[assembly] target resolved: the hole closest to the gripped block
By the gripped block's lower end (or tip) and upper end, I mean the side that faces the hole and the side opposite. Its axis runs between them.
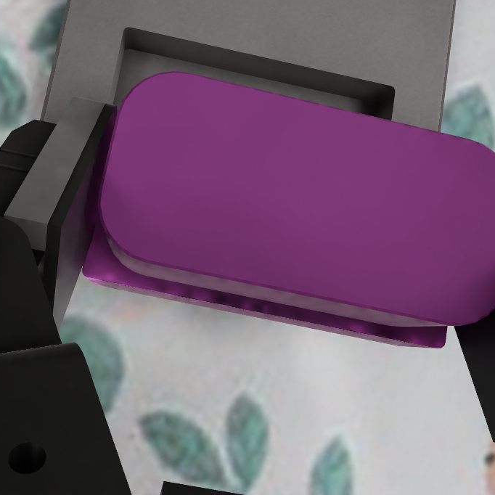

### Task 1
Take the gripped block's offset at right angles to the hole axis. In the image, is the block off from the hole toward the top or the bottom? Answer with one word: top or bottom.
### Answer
bottom

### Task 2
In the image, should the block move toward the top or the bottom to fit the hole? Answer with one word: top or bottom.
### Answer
top

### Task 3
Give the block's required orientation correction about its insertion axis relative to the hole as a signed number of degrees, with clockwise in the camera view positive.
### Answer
-2°

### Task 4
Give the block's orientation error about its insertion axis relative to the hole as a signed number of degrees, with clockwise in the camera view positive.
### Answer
2°

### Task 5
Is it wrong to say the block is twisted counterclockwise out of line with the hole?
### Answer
Yes
